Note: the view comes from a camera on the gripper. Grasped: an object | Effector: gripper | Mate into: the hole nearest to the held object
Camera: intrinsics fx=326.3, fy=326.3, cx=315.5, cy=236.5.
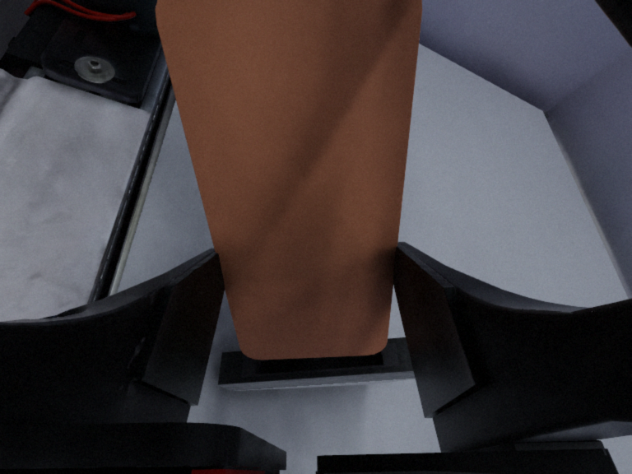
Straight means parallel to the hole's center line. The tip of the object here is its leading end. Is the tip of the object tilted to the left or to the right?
The tip is tilted to the left.
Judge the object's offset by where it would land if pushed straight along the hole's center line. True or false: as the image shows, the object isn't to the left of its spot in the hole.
True
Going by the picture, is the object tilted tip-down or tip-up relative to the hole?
tip-down
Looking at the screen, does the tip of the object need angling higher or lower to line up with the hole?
Higher
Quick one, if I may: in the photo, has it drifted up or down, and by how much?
Down, 1.3 mm
